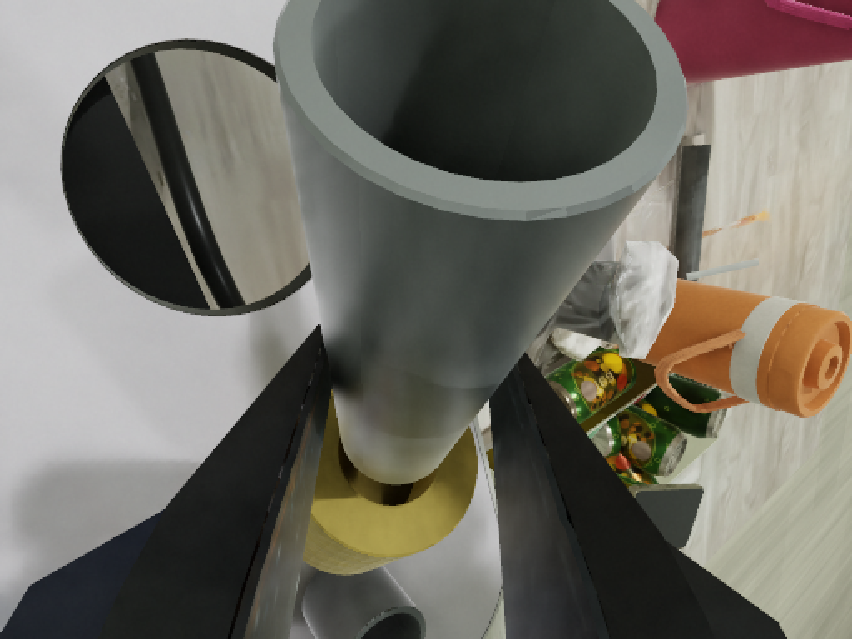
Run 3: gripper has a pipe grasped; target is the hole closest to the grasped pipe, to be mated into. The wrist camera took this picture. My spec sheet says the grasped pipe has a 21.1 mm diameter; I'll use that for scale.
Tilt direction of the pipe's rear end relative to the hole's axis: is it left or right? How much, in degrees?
Left, 13°
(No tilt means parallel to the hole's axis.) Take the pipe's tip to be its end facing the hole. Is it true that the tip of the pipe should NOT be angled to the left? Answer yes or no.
no
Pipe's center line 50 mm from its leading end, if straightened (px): (525, 280)
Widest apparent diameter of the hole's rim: 106 px
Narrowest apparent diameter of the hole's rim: 99 px
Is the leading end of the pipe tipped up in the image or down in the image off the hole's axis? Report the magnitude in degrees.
Up, 5°
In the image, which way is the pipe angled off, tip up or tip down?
Tip up
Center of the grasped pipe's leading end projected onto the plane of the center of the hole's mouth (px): (380, 445)
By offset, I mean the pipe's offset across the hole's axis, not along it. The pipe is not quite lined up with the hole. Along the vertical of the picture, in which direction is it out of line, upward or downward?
Upward
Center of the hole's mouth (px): (390, 450)
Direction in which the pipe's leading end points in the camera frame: [-0.11, 0.44, 0.89]
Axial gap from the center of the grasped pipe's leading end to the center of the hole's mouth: 13 mm
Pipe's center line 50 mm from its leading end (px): (426, 304)
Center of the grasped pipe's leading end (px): (397, 426)
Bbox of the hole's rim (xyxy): [338, 401, 439, 505]
